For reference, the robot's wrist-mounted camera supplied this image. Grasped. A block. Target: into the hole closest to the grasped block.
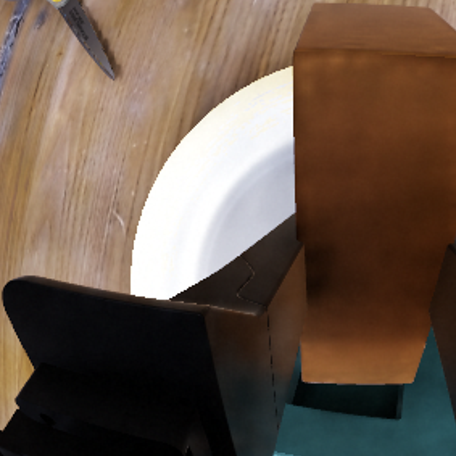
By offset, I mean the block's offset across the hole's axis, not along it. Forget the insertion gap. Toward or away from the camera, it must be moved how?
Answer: Toward the camera
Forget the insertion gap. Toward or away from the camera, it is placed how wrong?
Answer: Too far away from the camera
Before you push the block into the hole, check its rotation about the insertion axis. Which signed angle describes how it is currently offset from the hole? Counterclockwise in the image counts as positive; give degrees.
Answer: +8°
